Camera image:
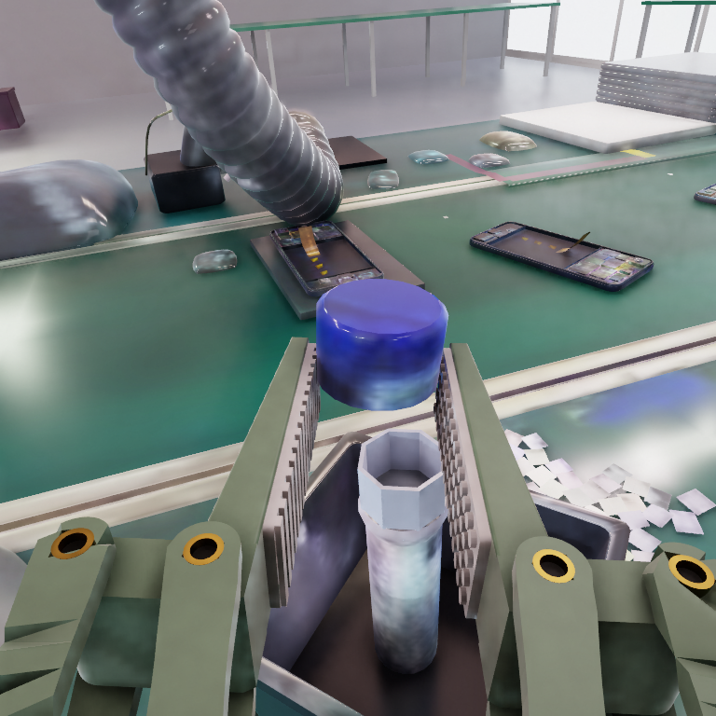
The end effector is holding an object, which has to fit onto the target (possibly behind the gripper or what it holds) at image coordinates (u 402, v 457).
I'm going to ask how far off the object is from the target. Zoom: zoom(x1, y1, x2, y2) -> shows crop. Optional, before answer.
zoom(260, 280, 530, 550)
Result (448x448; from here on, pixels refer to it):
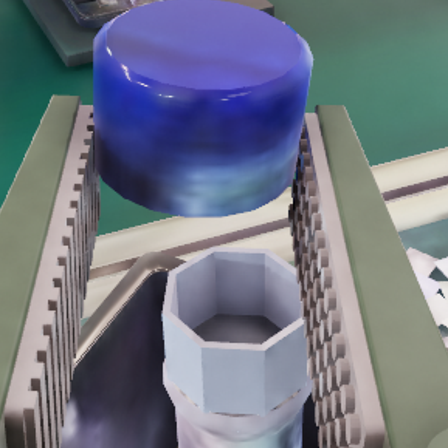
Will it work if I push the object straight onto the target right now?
Not yet. Swing the object's rear end 5.9 degrees left, pivoting on its bottom. Move the object 6.7 mm right. Then push it straight on.
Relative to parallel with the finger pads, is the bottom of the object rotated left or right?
Left
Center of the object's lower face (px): [194, 154]
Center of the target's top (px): [236, 295]
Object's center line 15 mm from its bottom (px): [200, 77]
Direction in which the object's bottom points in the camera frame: [-0.05, 0.84, 0.55]
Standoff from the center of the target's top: 33.0 mm
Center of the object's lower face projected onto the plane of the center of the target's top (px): [200, 297]
